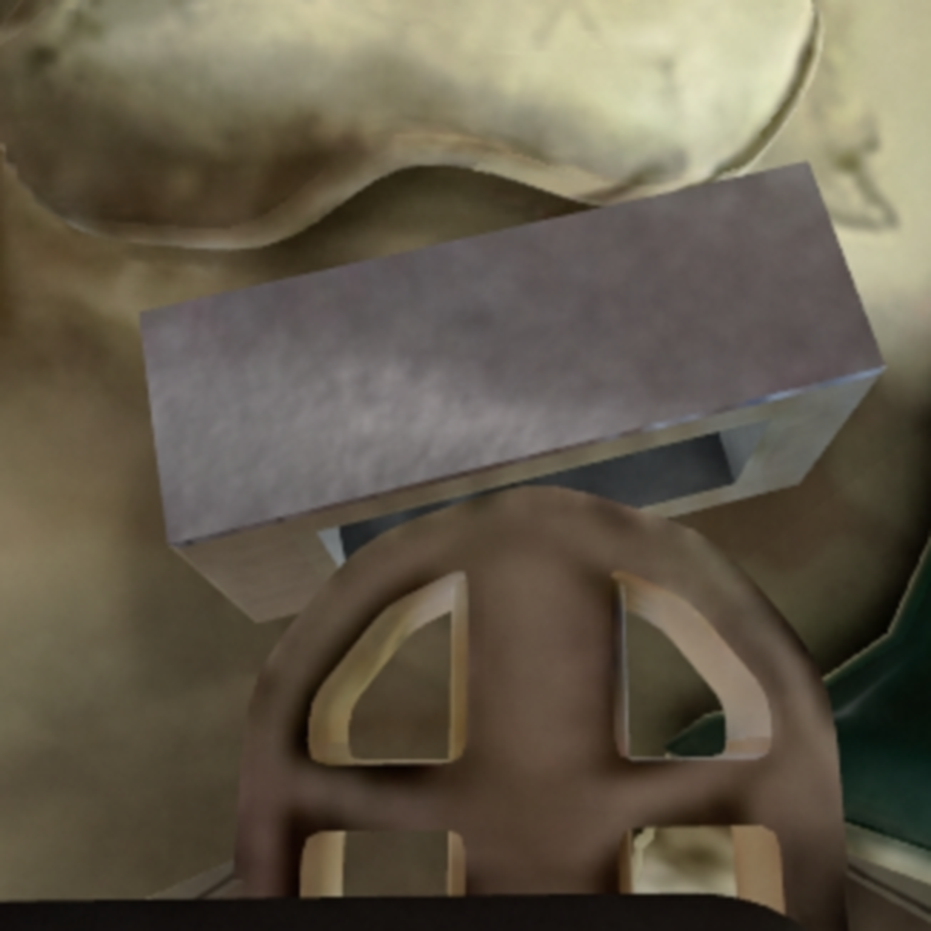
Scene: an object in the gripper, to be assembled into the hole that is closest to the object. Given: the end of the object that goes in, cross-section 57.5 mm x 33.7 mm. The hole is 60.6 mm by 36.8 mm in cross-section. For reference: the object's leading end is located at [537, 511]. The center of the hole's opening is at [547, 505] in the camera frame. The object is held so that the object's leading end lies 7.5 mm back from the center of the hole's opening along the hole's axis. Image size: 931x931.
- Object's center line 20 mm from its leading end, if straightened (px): [581, 690]
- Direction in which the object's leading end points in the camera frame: [-0.01, -0.91, 0.41]
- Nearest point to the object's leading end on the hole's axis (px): [560, 559]
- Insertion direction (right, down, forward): [-0.25, -0.86, 0.45]
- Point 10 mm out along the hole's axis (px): [565, 577]
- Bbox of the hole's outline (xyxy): [316, 417, 772, 583]
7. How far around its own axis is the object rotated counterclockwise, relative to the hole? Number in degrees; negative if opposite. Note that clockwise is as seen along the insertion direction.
1
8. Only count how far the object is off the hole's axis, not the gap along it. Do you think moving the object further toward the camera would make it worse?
Yes
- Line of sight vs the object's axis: 81°
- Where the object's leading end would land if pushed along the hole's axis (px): [521, 448]
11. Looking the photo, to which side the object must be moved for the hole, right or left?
Right
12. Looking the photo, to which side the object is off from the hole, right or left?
Left
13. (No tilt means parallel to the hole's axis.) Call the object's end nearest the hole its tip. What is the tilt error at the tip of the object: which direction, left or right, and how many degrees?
Right, 14°
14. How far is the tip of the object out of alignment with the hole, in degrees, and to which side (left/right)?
14 degrees, right
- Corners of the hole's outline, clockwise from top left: [316, 532], [772, 417], [735, 484], [348, 583]
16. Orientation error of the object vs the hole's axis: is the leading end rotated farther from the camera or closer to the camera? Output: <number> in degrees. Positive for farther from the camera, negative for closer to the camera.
-3
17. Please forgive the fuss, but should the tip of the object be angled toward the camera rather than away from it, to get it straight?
No
